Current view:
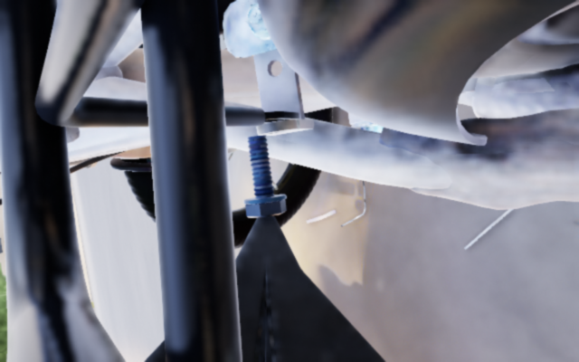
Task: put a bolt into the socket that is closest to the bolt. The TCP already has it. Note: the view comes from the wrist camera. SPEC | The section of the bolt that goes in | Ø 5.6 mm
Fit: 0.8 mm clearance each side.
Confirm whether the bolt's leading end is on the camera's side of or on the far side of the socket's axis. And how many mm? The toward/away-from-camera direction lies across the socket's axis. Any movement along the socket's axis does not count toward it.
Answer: Hard to tell from this view: somewhere between 18.0 mm to the camera's side and 1.0 mm to the far side. A closer look or another angle would help.
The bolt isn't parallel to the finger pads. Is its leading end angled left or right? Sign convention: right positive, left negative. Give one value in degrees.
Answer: -8.0
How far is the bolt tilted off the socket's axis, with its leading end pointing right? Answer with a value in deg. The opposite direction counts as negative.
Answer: 0.4
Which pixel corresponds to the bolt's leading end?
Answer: (256, 136)
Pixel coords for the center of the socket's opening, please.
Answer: (277, 132)
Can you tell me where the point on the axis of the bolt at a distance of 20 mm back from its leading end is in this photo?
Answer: (266, 207)
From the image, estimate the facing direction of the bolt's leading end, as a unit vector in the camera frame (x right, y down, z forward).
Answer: [-0.13, -0.99, -0.04]
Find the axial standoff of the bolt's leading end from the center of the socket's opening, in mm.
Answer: 1.0 mm
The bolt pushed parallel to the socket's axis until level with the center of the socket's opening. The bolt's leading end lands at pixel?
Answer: (256, 132)
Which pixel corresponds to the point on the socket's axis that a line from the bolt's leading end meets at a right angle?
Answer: (278, 135)
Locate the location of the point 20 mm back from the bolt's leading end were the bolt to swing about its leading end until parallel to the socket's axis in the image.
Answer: (266, 207)
